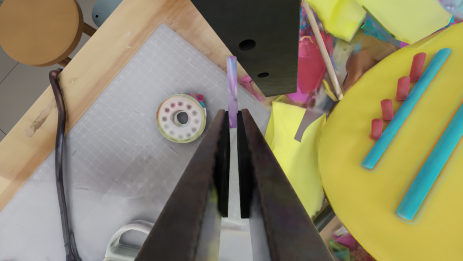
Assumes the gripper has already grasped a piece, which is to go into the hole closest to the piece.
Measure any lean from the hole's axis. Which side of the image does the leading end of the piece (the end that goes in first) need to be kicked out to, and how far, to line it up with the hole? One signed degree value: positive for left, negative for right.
1.7°

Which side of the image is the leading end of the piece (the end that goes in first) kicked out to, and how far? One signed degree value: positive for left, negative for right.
-1.7°

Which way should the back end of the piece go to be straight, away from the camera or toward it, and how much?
Toward the camera, 10.7 degrees.

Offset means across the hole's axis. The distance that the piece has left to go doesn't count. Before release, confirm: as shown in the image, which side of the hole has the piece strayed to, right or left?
Left

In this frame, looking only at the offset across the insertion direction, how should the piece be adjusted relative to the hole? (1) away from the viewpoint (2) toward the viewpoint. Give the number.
2
